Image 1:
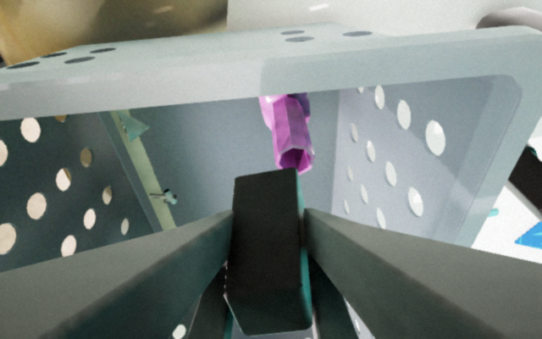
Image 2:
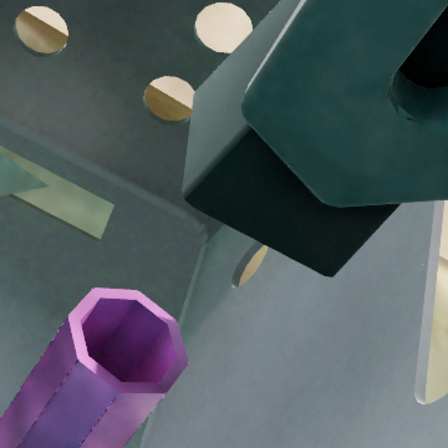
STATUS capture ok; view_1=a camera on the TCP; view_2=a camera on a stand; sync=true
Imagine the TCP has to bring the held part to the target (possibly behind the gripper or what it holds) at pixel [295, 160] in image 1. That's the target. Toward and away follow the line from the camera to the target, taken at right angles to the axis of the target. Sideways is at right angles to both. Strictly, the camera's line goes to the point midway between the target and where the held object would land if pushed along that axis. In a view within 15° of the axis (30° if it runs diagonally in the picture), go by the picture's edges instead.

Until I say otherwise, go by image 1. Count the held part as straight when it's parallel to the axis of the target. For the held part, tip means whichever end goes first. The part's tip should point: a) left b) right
a
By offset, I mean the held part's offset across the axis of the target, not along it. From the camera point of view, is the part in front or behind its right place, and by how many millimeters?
In front, 4.4 mm
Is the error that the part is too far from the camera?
No
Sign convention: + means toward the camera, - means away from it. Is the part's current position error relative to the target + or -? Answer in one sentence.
The error is +.
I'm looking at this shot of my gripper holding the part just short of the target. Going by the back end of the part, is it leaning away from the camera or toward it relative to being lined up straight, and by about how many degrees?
Toward the camera, 6°
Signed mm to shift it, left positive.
-9.6 mm
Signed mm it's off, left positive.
9.6 mm
